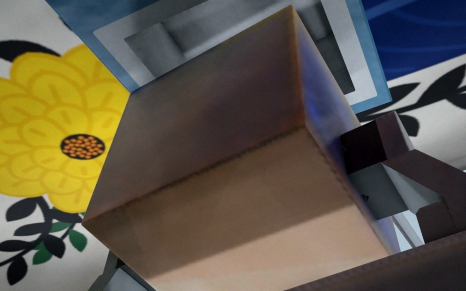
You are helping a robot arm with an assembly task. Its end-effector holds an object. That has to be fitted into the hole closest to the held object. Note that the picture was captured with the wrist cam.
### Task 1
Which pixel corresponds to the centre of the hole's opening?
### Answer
(248, 66)

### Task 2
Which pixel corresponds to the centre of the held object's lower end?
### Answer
(254, 119)

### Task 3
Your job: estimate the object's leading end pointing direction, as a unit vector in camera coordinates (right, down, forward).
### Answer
[0.05, -0.63, 0.78]

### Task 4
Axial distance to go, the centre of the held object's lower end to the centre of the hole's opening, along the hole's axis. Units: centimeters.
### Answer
1.57 cm

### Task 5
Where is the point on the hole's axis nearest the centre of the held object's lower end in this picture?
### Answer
(253, 100)

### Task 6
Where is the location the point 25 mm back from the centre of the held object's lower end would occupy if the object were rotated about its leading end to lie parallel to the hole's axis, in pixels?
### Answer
(263, 180)

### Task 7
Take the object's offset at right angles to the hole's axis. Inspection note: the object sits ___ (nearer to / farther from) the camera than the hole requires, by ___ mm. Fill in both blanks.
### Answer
Farther from, 9.0 mm

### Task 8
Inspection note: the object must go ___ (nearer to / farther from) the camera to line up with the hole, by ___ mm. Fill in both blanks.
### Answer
Nearer to, 9.0 mm

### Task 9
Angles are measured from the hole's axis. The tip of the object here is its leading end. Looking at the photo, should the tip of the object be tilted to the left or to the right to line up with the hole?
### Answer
To the left.

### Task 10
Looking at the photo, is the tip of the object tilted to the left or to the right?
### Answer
To the right.

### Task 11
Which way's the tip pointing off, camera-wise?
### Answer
Away from the camera.

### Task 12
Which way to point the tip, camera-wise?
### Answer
Toward the camera.

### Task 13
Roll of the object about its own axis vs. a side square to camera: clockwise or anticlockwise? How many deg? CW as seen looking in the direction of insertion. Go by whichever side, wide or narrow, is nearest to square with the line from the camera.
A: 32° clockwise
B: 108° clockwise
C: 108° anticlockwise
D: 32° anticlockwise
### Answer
D

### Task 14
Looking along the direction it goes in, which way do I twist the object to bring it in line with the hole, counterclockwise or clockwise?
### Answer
Twist it 7° clockwise.

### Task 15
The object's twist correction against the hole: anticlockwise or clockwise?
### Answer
The twist correction is clockwise.
